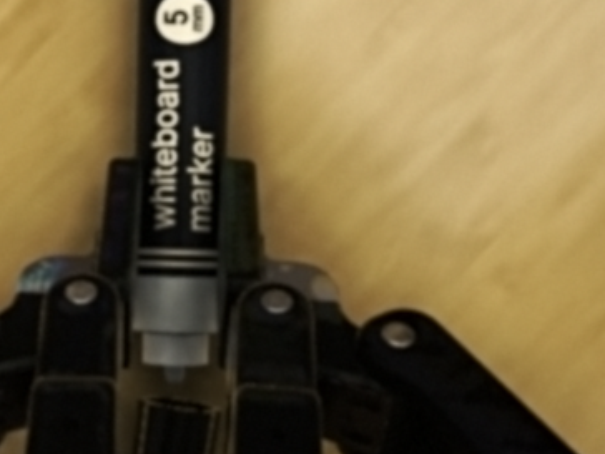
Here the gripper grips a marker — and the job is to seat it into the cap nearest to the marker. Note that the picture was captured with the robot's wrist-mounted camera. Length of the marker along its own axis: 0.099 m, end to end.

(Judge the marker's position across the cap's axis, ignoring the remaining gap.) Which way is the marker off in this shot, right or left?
It's off to the left.
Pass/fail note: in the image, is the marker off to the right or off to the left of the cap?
Off to the left
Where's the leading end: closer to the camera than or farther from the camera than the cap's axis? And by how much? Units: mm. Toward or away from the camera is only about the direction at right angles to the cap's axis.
Hard to tell from this view: probably between 1.0 mm closer and 10.0 mm farther. I'd look again from closer, or from another side.
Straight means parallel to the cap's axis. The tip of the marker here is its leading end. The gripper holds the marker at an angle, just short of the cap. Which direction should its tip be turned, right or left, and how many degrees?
Left, 7 degrees
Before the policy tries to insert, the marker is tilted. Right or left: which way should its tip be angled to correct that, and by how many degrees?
Left, 7 degrees
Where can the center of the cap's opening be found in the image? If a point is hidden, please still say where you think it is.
(179, 403)
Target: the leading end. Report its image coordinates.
(174, 383)
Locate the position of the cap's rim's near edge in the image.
(179, 408)
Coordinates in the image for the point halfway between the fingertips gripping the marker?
(180, 196)
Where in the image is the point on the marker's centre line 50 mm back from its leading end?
(181, 130)
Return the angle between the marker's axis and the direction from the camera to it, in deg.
84°
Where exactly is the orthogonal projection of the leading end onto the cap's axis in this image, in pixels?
(182, 386)
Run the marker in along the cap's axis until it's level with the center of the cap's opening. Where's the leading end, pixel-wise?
(172, 401)
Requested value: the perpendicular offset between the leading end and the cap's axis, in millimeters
2.3 mm
